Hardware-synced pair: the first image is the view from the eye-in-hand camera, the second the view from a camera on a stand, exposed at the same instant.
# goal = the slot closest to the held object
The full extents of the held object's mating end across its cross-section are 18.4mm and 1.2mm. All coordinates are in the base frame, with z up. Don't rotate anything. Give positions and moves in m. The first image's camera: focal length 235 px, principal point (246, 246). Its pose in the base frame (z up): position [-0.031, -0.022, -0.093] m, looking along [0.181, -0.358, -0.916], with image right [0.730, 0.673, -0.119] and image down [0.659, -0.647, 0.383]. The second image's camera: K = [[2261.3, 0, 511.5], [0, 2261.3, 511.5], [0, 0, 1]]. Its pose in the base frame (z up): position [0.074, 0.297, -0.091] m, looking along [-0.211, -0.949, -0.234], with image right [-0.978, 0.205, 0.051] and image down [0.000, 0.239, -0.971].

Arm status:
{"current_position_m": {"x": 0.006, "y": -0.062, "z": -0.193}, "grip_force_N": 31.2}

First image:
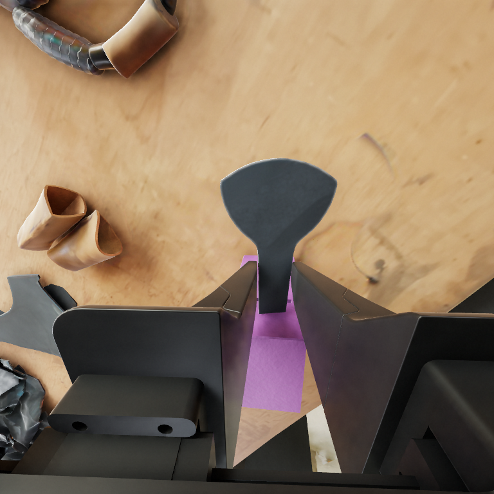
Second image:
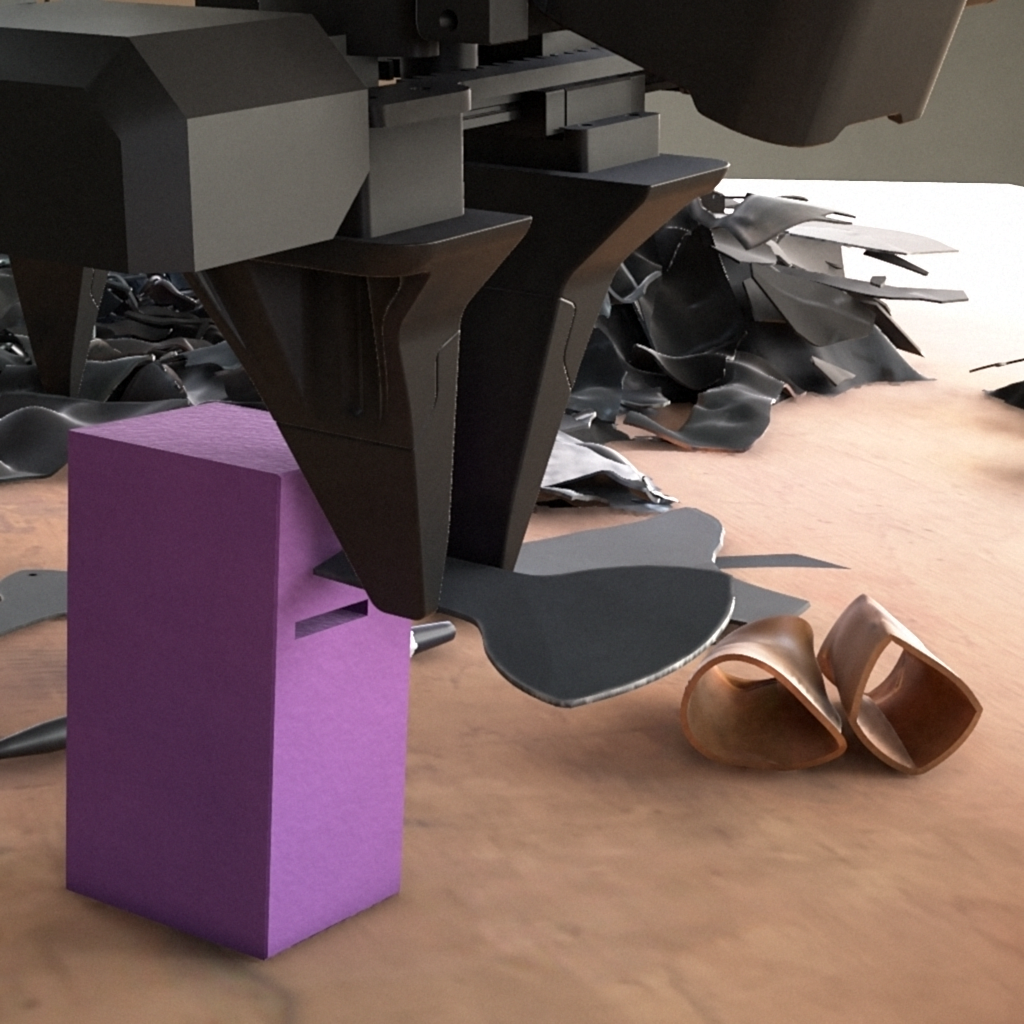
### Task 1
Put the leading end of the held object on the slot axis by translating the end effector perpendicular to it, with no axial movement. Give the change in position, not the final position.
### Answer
{"x": 0.000, "y": 0.000, "z": -0.011}
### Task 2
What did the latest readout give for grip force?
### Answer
31.2 N
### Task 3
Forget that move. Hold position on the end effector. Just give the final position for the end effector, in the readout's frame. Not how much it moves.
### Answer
{"x": 0.006, "y": -0.062, "z": -0.193}
